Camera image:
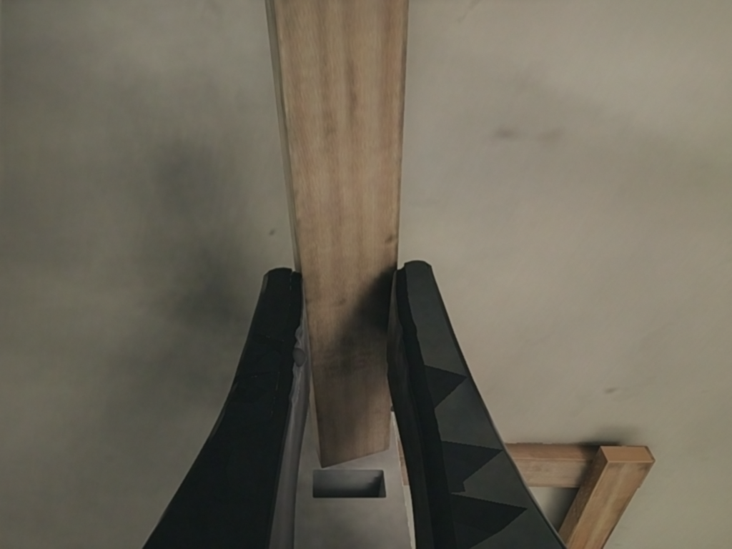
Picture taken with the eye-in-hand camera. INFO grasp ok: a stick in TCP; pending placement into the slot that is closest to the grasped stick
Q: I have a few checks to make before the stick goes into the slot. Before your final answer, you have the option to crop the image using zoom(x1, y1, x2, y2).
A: zoom(170, 209, 510, 549)
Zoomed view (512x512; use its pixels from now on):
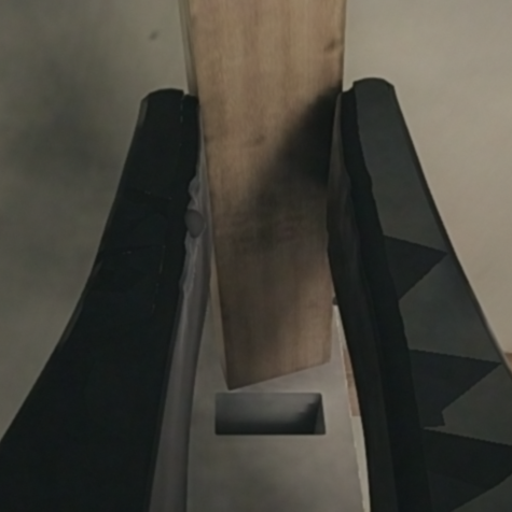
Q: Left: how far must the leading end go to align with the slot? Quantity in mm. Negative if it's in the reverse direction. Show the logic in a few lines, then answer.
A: Leading end at (274, 359), slot at (269, 413)
Gap along the axis ≈ 14.3 mm
Pushed straight in, it lands at (267, 413)
Its miss has a component of 2.4 px left
Scale that way ≈ 5.71 px/mm
Offset = 2.4 / 5.71 = 0.4 mm
Answer: -0.4
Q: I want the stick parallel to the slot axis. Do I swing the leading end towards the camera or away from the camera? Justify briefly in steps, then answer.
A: If it were straight, the stick would be seen about 40° from end-on
It's seen about 32° from end-on
Its back end leans 40 - 32 = 8° towards the camera, so its leading end points away from the camera
Answer: towards
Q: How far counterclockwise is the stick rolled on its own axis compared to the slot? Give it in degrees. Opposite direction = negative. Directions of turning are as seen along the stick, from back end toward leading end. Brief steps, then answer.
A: Across its leading end, its midline runs from (222, 374) to (324, 344)
Matched to the slot, that would run from (221, 362) to (327, 356)
So it's rolled about 14° counterclockwise
Answer: 14
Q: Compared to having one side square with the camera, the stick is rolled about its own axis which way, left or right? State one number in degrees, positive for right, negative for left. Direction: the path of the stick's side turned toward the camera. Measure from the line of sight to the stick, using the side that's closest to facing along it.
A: 15
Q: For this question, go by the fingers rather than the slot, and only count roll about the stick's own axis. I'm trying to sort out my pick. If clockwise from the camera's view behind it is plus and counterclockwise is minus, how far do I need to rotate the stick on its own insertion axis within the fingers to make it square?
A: 16°
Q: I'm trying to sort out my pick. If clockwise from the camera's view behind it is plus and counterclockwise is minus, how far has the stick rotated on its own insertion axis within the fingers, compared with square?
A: -16°
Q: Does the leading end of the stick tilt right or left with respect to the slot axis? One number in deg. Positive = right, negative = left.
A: 5
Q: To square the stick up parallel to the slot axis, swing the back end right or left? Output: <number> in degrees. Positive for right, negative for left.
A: 5
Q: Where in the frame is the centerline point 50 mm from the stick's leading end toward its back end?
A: (267, 145)
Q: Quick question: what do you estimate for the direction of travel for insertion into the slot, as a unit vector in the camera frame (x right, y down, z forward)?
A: [-0.10, 0.83, 0.55]
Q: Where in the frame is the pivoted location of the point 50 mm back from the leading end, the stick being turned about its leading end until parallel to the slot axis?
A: (306, 113)
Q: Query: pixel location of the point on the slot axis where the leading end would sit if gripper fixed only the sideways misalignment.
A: (276, 359)
